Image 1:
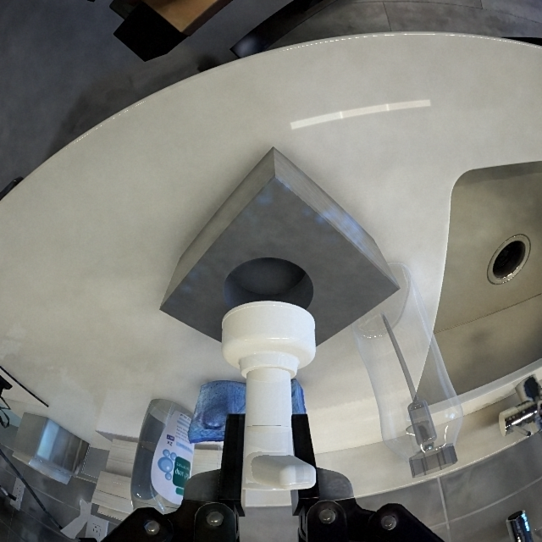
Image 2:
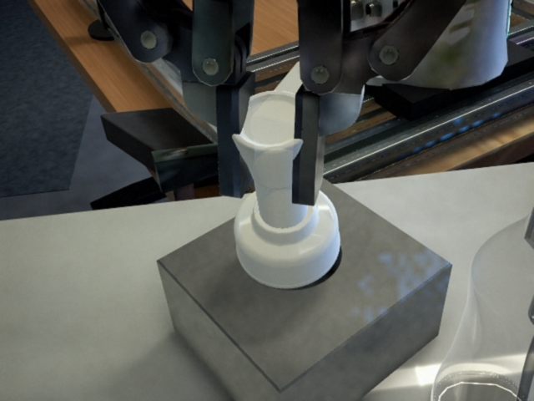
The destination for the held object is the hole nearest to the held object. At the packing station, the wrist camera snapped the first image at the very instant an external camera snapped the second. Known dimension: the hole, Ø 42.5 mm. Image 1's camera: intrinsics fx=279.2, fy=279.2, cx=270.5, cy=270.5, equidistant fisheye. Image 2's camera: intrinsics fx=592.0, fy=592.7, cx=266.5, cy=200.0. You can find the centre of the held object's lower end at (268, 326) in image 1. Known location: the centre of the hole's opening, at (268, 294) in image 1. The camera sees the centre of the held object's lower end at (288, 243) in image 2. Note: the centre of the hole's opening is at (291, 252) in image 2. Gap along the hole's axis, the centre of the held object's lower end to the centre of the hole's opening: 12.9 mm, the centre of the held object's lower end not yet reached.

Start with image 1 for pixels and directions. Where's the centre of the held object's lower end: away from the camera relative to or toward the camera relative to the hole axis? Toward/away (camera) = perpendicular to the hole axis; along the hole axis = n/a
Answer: Away
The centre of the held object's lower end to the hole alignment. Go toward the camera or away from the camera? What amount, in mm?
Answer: Toward, 8 mm
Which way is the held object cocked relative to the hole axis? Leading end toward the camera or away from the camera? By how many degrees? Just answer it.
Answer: Toward, 12°
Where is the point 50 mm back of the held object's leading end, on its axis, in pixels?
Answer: (267, 438)
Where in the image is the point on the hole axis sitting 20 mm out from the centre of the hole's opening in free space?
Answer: (268, 327)
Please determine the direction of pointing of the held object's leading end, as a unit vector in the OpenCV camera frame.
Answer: [0.00, -0.77, 0.64]
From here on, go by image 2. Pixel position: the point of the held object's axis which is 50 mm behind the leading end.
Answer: (276, 161)
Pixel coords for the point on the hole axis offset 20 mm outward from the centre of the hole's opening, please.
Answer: (290, 217)
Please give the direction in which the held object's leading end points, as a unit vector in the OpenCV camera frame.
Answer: [0.11, 0.61, 0.79]
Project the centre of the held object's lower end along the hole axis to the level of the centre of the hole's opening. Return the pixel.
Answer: (289, 265)
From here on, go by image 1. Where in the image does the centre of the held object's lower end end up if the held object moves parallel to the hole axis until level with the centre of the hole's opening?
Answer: (268, 306)
